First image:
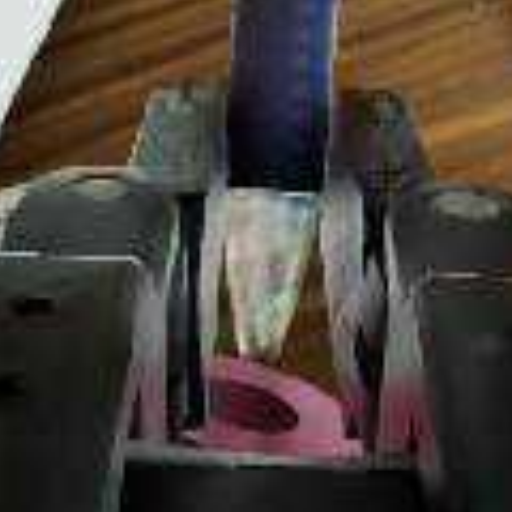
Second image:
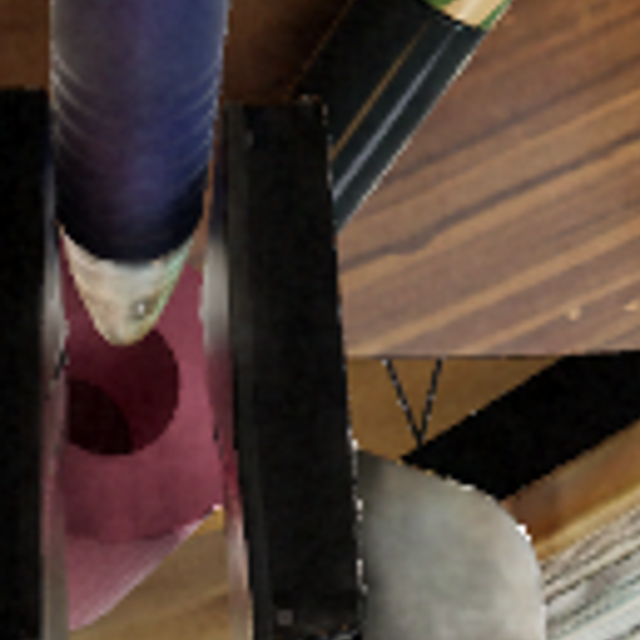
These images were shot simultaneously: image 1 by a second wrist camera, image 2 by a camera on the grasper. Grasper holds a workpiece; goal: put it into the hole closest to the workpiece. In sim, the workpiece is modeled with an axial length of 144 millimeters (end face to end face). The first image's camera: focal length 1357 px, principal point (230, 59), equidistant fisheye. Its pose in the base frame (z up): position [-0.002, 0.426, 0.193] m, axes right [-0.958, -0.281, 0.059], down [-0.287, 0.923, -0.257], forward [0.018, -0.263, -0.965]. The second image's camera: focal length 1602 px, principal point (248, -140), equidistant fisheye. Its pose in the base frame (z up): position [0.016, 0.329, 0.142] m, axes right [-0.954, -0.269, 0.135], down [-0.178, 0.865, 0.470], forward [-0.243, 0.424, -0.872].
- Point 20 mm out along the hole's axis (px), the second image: (172, 285)
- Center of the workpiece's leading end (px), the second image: (124, 325)
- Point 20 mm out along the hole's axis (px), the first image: (300, 229)
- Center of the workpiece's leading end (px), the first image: (258, 361)
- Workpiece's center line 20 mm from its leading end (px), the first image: (272, 175)

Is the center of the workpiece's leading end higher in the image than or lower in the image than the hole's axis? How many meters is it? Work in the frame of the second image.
0.003 m higher

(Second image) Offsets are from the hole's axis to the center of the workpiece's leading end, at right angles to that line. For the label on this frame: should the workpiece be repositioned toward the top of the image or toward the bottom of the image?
Bottom

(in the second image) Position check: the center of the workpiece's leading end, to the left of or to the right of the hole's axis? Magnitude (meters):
0.000 m
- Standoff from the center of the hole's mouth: 0.004 m
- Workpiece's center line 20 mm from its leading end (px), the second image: (130, 189)
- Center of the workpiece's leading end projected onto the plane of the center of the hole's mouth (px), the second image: (113, 343)
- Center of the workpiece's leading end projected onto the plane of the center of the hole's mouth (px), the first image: (247, 394)
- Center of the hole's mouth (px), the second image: (109, 380)

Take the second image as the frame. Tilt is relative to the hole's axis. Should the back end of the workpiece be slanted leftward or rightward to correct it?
It should be slanted rightward.

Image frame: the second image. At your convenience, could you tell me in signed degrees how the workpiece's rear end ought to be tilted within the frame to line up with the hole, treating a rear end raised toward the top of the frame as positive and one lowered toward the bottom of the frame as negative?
-6°
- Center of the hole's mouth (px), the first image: (243, 405)

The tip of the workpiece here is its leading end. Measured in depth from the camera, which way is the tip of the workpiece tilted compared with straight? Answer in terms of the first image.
Toward the camera
